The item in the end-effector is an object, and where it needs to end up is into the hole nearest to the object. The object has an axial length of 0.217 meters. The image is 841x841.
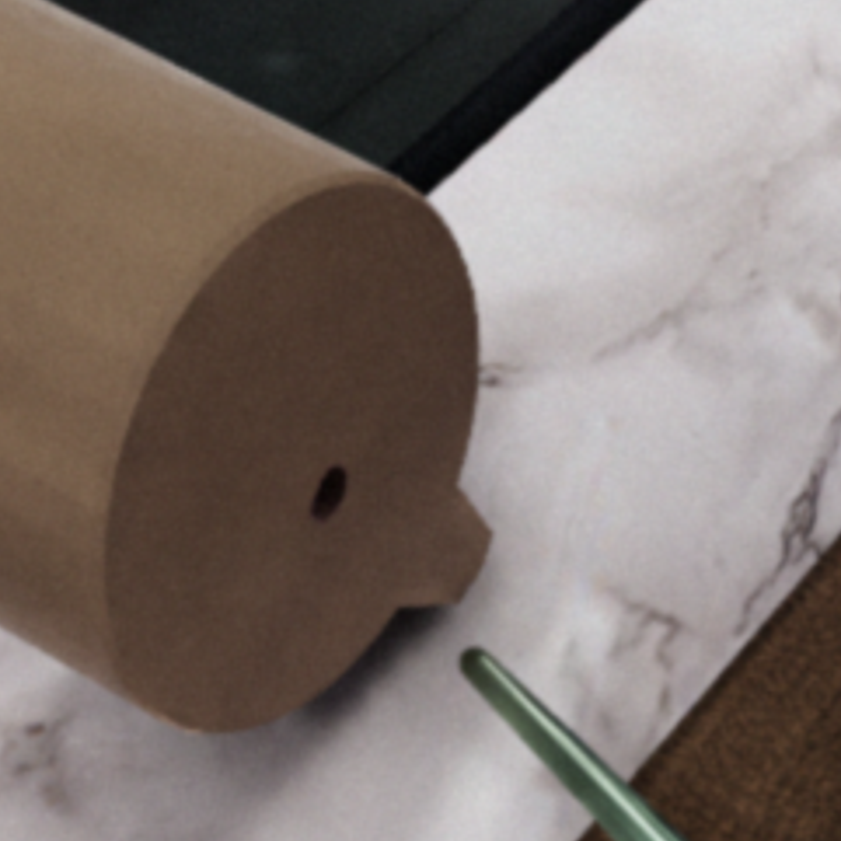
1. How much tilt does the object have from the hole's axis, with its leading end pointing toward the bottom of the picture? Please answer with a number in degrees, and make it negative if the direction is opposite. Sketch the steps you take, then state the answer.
Leading end at (464, 652)
10 mm back along its center line: (543, 731)
If it were straight, that would be at (562, 707)
The difference has a component of 29.6 px toward the bottom of the picture
At about 11.63 px/mm, that's 29.6 / 11.63 = 2.5 mm
Its tail end leans asin(2.5 / 10) = 14° that way, so its leading end points toward the top of the picture
Answer: -14
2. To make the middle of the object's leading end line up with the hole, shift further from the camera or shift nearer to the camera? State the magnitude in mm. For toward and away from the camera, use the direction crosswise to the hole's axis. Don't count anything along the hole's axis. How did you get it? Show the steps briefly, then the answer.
Leading end at (464, 652), hole at (330, 494)
Gap along the axis ≈ 15.2 mm
Pushed straight in, it lands at (318, 571)
Its miss has a component of 23.9 px further from the camera
Scale that way ≈ 6.26 px/mm
Offset = 23.9 / 6.26 = 3.8 mm
Answer: Nearer, 3.8 mm
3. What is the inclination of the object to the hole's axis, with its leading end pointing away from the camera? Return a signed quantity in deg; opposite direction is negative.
5
